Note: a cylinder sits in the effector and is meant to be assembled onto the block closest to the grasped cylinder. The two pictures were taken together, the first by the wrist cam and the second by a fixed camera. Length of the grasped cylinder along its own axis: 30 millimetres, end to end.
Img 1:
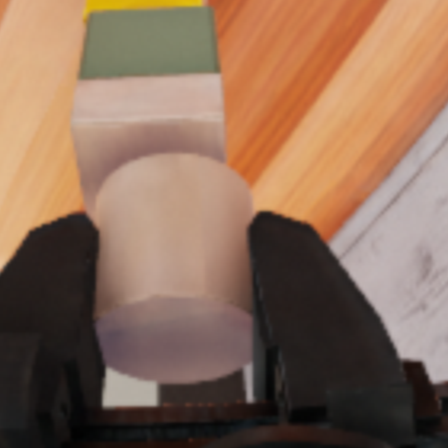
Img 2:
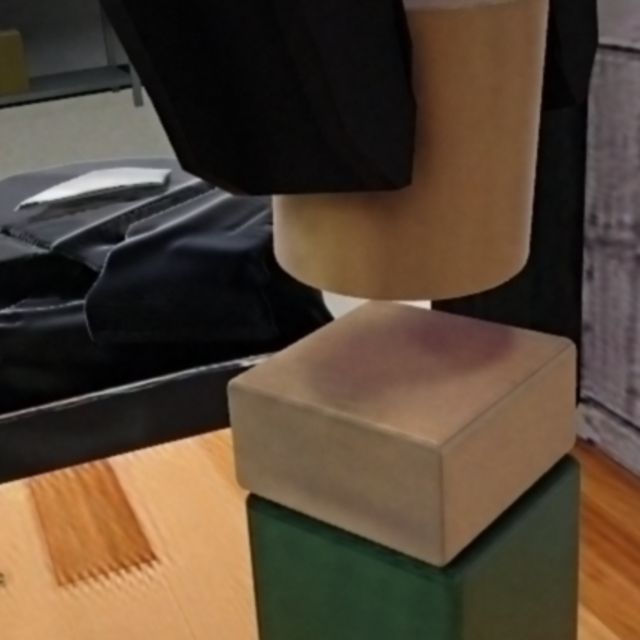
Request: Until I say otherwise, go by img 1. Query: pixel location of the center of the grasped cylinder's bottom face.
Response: (174, 205)

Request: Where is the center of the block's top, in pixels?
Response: (152, 176)

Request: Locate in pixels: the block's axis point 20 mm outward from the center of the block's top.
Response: (150, 251)

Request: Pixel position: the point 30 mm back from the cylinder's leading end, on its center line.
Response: (176, 344)

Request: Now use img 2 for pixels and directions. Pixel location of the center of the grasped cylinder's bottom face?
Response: (398, 252)

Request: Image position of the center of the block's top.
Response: (400, 358)

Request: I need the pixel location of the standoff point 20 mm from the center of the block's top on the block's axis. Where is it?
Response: (393, 191)

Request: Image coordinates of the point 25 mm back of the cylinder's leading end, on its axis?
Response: (404, 33)

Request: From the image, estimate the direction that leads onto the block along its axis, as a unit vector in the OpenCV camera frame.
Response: [0.11, 0.92, 0.37]

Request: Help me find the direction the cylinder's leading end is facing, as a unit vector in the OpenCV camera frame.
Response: [0.05, 0.91, 0.42]

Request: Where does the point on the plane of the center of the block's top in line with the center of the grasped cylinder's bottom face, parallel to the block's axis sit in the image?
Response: (402, 339)

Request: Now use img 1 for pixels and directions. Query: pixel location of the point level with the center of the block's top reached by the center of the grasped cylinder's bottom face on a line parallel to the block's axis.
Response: (174, 165)

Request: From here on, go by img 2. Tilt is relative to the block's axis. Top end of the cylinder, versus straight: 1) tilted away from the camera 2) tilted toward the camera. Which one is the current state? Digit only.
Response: 2

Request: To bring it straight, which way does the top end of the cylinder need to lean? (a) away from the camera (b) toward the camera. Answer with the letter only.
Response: a

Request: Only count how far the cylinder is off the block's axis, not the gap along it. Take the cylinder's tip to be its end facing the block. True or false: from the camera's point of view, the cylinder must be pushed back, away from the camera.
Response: False

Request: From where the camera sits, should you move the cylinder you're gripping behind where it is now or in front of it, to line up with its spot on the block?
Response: In front

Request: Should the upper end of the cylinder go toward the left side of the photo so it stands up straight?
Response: Yes

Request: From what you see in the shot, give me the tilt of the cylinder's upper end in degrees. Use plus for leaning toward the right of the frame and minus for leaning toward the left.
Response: 3°

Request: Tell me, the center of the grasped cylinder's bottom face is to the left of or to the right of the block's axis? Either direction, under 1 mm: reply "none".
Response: none
